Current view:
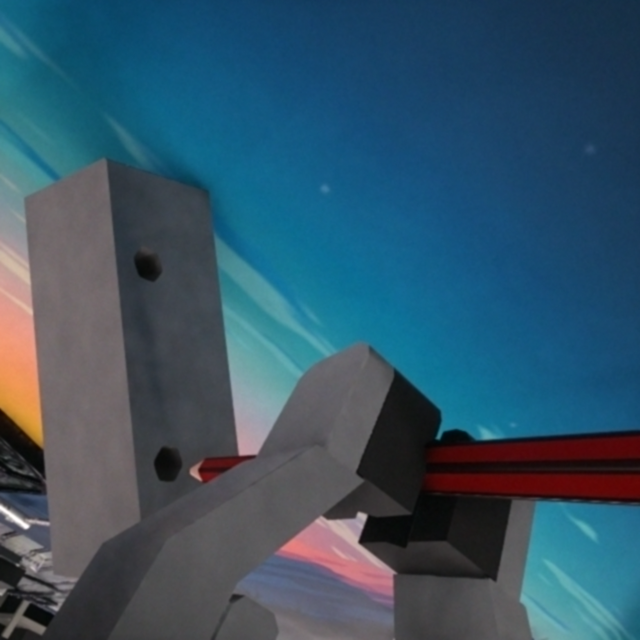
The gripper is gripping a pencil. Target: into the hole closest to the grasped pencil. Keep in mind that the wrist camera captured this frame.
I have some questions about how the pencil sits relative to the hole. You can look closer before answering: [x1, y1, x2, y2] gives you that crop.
[110, 360, 310, 560]
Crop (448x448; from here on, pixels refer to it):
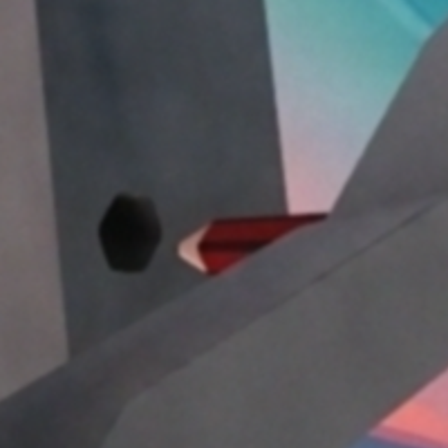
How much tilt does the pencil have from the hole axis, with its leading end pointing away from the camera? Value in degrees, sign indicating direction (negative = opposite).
27
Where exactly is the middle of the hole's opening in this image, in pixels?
[131, 232]
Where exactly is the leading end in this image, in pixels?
[176, 248]
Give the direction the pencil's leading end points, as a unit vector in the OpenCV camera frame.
[-0.51, 0.23, 0.83]
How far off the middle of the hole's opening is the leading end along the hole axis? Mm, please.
8.4 mm
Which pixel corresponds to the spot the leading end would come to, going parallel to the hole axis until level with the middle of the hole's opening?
[131, 249]
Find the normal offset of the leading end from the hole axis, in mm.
2.3 mm
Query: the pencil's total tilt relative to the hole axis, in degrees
27 degrees
